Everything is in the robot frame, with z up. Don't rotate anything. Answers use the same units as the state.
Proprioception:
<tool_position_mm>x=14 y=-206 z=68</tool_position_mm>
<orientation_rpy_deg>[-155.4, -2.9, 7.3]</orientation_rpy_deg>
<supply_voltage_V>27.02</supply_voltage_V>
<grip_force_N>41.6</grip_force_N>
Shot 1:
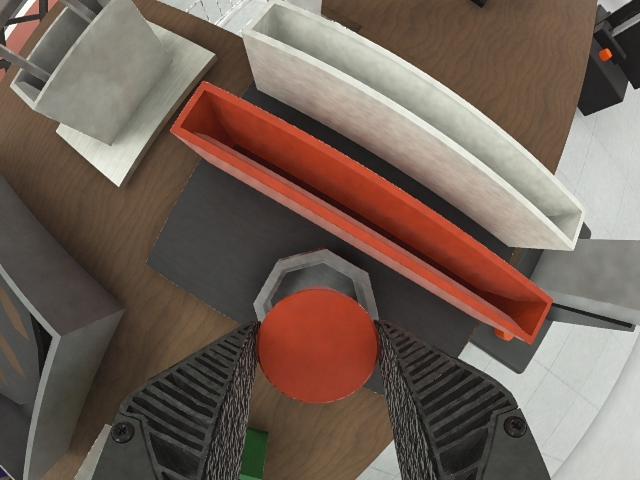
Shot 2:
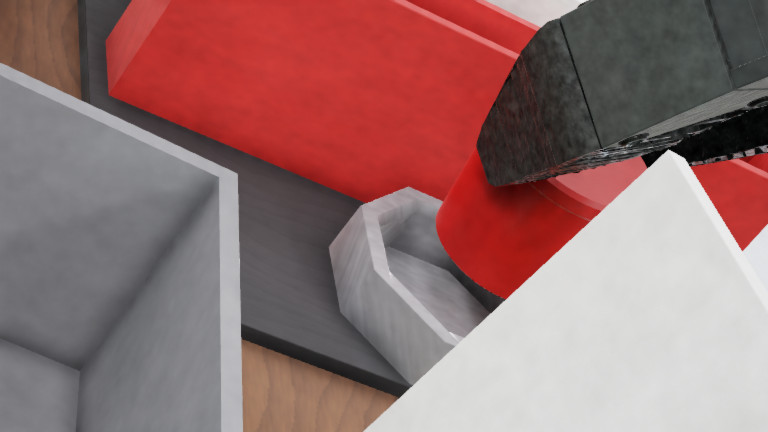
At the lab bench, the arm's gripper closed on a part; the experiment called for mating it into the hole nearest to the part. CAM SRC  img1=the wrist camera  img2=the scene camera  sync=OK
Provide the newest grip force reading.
41.6 N
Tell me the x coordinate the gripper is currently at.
14
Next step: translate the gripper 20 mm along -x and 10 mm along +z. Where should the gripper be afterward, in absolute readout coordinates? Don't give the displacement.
x=-6 y=-206 z=78
